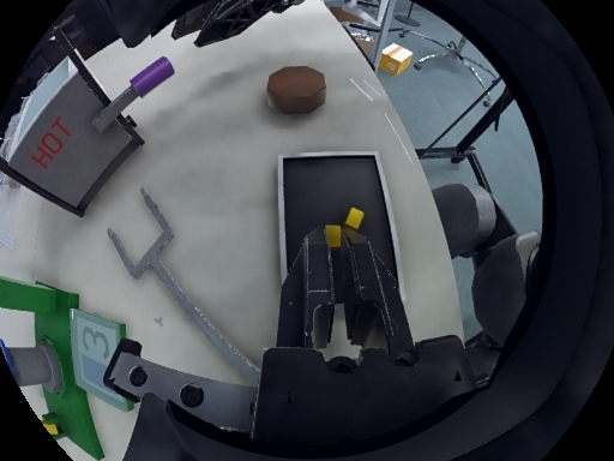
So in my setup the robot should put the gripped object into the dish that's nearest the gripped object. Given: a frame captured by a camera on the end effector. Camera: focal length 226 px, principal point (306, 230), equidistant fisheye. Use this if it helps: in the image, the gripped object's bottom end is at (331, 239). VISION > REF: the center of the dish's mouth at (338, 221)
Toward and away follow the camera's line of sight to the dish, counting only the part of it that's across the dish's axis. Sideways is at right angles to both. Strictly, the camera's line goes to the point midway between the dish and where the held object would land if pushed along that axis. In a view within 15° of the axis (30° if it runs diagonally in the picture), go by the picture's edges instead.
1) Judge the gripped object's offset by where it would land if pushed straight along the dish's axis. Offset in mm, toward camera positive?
12.3 mm

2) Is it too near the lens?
Yes

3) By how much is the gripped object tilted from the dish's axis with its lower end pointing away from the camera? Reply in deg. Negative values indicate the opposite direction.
+6

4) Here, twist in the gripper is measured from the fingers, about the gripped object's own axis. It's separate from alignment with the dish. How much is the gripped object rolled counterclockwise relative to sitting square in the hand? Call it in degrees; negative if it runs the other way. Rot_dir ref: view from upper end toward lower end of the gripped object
0
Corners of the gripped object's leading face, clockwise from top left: (323, 228), (339, 228), (340, 250), (324, 250)
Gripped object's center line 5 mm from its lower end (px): (332, 237)
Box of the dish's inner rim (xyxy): [282, 154, 400, 308]
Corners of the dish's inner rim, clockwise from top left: (282, 157), (375, 154), (400, 296), (288, 308)
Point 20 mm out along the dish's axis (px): (344, 206)
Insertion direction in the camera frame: [-0.01, 0.29, 0.96]
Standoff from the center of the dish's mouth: 5.4 mm
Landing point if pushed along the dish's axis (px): (330, 242)
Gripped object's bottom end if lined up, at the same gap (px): (340, 217)
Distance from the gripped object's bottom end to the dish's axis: 12.3 mm
